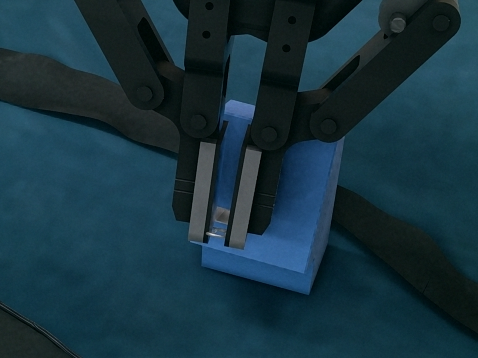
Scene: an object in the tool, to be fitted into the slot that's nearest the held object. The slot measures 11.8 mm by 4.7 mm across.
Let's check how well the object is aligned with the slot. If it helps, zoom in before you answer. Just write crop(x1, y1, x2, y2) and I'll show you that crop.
crop(160, 180, 260, 280)
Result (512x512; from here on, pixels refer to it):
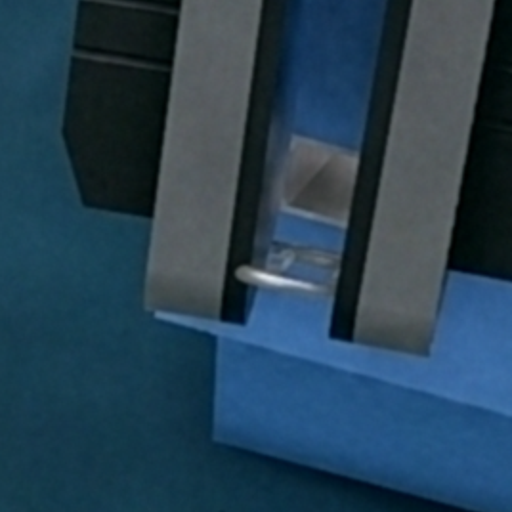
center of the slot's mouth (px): [363, 193]
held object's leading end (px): [318, 254]
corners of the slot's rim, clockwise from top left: [290, 140], [451, 183], [436, 246], [276, 202]
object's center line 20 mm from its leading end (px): [299, 274]
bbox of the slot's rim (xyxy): [276, 140, 451, 246]
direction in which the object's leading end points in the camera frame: [0.05, -0.02, 1.00]
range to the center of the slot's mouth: 46.3 cm
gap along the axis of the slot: 10.8 mm
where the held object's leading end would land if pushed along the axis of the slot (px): [353, 214]

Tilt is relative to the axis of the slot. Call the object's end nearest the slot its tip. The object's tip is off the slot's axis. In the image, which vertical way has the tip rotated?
Down

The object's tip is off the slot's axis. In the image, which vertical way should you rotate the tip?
Up

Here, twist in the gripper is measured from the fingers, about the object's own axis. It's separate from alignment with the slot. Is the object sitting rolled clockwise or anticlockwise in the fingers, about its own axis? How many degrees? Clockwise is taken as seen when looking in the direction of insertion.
1.3° clockwise

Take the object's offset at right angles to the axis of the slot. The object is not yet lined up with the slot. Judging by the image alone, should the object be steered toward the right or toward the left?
Toward the right

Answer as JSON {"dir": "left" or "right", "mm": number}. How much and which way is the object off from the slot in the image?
{"dir": "left", "mm": 0.8}

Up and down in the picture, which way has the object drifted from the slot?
Down

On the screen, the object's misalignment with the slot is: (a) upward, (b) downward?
(b) downward

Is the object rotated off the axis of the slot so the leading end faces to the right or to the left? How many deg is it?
8.9° left

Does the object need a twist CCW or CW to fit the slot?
It needs a 2.6° twist CW.

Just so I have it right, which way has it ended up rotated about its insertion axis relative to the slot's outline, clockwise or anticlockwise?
Anticlockwise
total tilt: 15.0°
